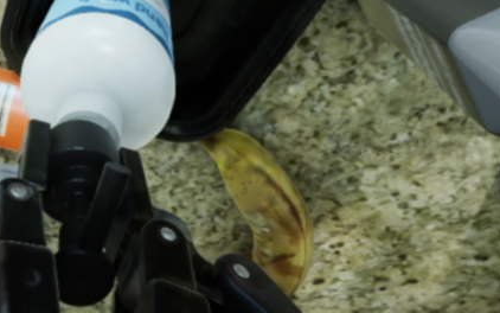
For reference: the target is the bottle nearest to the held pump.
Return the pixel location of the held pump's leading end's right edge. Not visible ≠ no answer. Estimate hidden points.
(117, 161)

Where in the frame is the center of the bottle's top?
(86, 139)

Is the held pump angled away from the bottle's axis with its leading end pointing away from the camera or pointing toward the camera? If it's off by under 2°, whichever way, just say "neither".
away

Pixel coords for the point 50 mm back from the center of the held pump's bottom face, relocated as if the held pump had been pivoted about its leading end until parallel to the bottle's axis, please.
(50, 283)

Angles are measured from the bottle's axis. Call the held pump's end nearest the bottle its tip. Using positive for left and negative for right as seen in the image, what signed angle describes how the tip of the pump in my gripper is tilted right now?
7°

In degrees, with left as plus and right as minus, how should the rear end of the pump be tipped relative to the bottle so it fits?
+7°

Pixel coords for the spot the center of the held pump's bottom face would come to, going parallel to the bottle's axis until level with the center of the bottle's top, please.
(81, 139)

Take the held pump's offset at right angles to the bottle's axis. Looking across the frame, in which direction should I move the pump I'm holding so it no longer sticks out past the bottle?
To the right.

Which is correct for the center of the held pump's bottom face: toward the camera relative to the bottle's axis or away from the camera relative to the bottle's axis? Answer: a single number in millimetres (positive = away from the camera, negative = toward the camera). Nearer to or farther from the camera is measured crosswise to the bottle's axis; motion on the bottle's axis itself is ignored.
1

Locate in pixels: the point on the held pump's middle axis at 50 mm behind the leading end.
(80, 265)

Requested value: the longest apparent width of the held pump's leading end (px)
81 px

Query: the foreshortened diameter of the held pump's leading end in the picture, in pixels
71 px

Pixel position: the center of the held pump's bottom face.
(77, 155)

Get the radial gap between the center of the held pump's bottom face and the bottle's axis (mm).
2 mm
